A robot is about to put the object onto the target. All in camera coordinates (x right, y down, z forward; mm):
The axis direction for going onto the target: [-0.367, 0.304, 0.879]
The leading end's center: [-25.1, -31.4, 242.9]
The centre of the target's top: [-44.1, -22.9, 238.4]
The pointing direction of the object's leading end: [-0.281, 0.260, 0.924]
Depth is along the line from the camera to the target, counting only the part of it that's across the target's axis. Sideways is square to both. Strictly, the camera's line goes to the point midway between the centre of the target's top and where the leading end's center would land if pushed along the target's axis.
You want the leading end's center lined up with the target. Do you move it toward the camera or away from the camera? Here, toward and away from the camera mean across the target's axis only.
toward
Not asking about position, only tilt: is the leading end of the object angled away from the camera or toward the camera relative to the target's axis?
away
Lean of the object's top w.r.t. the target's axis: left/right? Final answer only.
left
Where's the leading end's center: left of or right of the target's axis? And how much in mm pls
12.6 mm right
